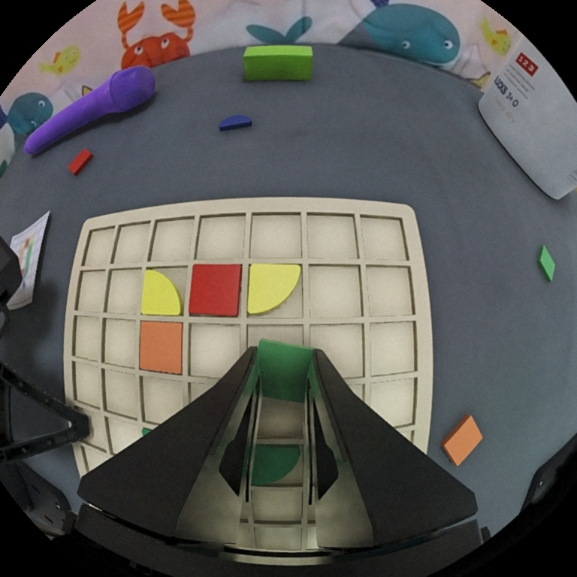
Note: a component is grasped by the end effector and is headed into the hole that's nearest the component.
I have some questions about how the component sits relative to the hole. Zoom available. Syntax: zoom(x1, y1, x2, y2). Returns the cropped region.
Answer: zoom(220, 310, 370, 460)
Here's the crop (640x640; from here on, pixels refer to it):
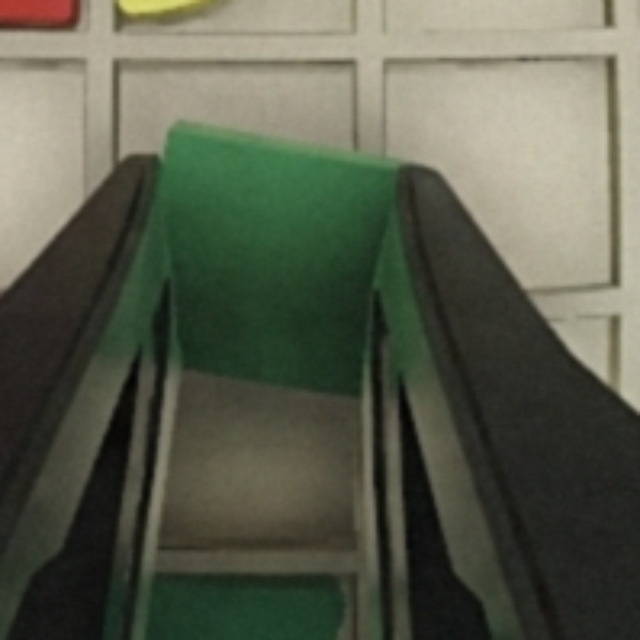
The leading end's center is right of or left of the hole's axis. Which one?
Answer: right
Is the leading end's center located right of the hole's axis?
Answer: yes
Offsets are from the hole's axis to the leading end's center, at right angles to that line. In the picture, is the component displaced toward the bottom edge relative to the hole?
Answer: Yes
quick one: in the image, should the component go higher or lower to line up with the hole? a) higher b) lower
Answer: a
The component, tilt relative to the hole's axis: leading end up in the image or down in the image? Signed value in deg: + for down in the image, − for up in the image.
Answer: -12
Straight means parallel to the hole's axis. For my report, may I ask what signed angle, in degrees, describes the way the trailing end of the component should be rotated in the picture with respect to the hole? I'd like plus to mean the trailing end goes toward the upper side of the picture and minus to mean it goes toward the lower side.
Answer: +12°
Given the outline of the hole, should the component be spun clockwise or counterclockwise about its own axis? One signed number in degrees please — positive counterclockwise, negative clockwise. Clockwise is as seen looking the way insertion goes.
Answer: 11
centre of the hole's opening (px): [234, 182]
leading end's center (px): [273, 256]
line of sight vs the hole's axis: 4°
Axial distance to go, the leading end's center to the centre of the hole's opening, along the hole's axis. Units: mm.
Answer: Unclear from nearly end-on: probably 0 to 10 mm. A side view would help.
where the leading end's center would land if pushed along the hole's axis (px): [274, 250]
